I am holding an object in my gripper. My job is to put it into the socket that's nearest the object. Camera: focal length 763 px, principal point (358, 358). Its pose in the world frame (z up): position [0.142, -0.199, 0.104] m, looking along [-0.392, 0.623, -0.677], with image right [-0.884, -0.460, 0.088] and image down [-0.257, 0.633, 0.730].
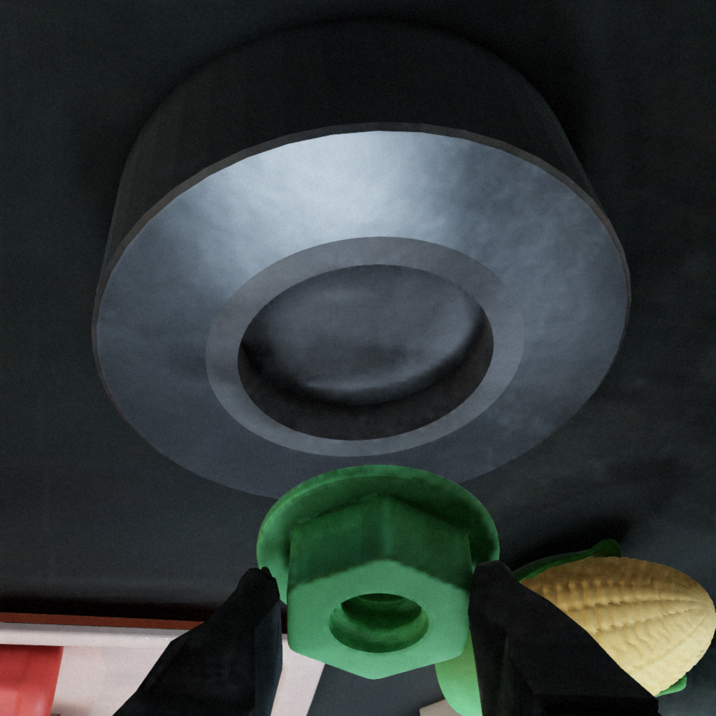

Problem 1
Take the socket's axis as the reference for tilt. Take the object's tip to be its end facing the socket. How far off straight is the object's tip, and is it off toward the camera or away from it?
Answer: 11°, away from the camera
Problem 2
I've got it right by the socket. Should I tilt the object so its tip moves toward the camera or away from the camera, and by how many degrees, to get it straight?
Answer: Tip toward the camera, 11°
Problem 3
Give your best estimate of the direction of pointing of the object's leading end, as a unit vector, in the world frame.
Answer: [-0.17, 0.12, -0.98]
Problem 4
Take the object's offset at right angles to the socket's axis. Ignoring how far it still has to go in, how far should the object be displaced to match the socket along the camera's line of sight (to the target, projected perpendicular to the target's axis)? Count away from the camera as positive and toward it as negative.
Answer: -15.1 mm
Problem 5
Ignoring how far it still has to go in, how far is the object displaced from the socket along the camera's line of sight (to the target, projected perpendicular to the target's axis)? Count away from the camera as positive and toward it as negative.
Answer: +15.1 mm
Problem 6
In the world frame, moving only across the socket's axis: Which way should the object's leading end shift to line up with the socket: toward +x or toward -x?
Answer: +x
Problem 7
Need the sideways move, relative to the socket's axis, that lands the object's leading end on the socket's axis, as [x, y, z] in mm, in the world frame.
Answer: [6.6, -13.7, 0.0]
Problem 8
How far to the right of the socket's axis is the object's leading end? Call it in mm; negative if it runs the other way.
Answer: -1.8
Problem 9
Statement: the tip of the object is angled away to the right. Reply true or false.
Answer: true
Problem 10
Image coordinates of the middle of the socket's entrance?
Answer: (366, 363)
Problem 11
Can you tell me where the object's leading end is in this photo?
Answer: (377, 548)
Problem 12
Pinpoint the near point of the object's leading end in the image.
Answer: (368, 462)
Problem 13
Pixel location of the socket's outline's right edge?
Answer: (493, 347)
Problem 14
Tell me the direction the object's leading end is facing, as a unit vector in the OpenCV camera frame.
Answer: [0.01, -0.60, 0.80]
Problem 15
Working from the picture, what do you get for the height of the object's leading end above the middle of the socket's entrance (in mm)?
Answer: 22.1 mm
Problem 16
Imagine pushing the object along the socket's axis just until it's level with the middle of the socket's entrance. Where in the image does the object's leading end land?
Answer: (363, 426)
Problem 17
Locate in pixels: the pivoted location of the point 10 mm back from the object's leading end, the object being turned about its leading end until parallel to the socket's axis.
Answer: (385, 614)
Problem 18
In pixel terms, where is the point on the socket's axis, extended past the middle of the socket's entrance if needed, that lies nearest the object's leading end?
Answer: (383, 489)
